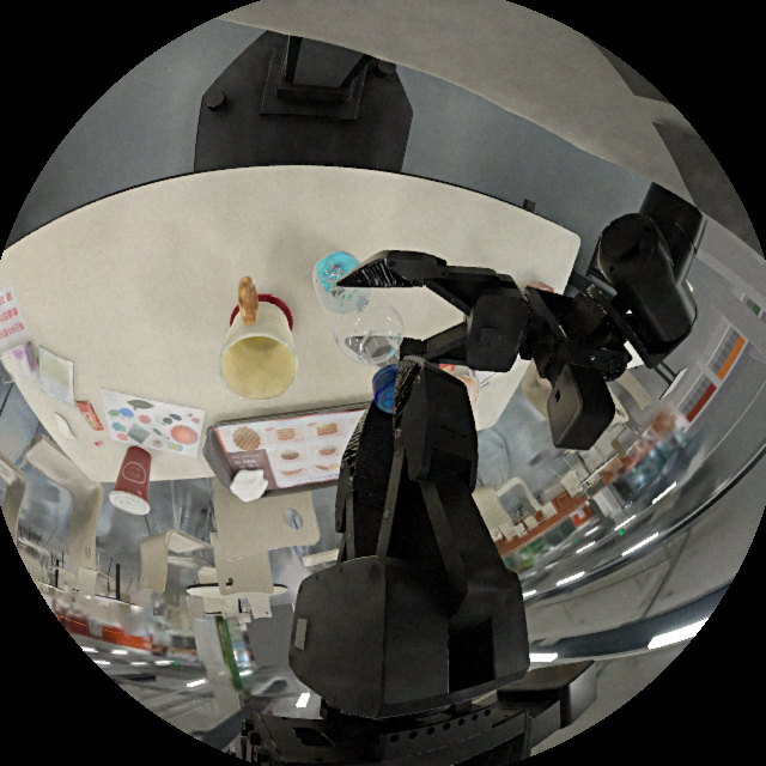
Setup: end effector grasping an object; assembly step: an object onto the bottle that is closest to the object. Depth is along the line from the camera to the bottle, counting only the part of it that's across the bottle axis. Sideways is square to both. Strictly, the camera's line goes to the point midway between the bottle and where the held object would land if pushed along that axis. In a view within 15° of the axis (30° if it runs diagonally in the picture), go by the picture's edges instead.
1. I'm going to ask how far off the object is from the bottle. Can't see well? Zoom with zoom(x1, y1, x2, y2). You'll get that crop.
zoom(340, 300, 460, 420)
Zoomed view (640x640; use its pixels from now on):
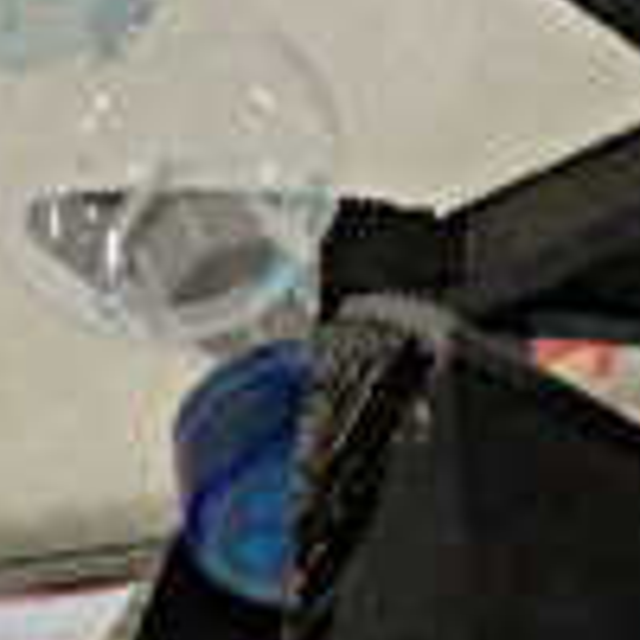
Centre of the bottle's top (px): (241, 306)
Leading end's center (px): (294, 431)
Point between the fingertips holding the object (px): (298, 416)
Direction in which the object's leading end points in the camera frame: [-0.11, -0.70, 0.71]
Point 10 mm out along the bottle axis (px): (265, 349)
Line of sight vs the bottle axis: 41.2°
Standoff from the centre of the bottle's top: 0.029 m
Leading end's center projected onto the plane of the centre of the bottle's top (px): (219, 298)
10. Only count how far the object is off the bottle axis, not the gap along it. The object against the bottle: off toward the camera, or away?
toward the camera
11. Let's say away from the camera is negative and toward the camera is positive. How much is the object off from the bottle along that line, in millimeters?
+3 mm
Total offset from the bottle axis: 0.004 m
